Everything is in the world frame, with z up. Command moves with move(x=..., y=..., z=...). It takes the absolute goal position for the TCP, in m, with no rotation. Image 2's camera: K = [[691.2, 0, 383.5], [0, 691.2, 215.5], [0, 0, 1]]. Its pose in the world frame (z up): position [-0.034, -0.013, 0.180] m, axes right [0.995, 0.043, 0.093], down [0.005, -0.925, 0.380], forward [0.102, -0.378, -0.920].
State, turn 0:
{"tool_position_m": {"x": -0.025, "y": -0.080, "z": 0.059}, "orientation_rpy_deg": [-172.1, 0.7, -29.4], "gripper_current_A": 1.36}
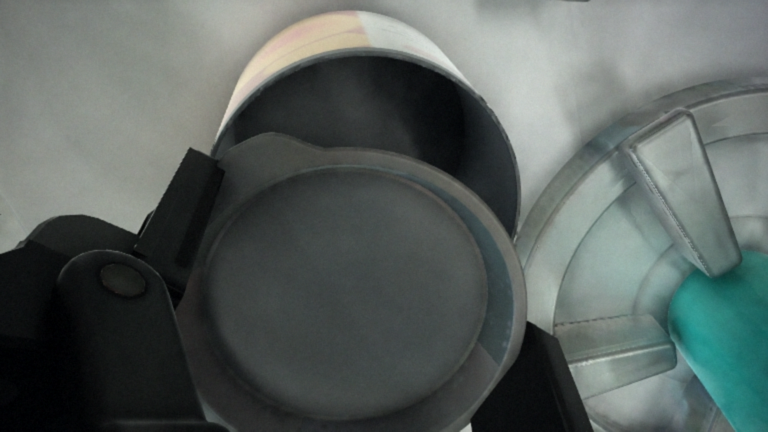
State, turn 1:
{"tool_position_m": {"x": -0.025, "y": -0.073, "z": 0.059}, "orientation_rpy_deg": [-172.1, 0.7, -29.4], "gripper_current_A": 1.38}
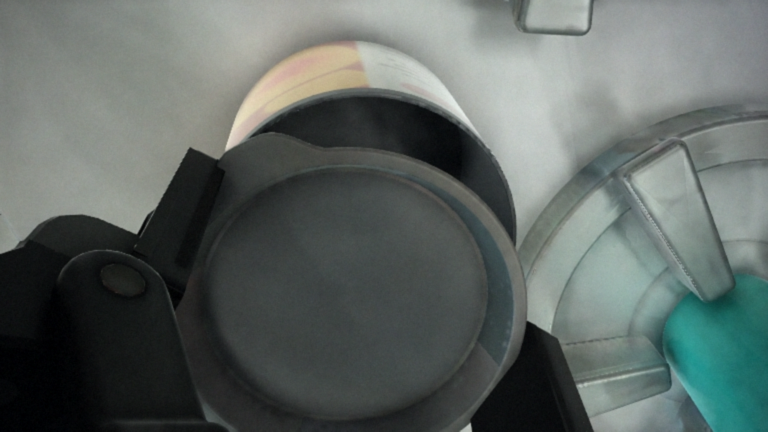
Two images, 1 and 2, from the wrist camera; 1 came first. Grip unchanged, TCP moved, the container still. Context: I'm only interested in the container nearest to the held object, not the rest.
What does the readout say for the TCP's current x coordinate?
-0.025

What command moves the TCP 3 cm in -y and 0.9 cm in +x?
move(x=-0.016, y=-0.103, z=0.059)
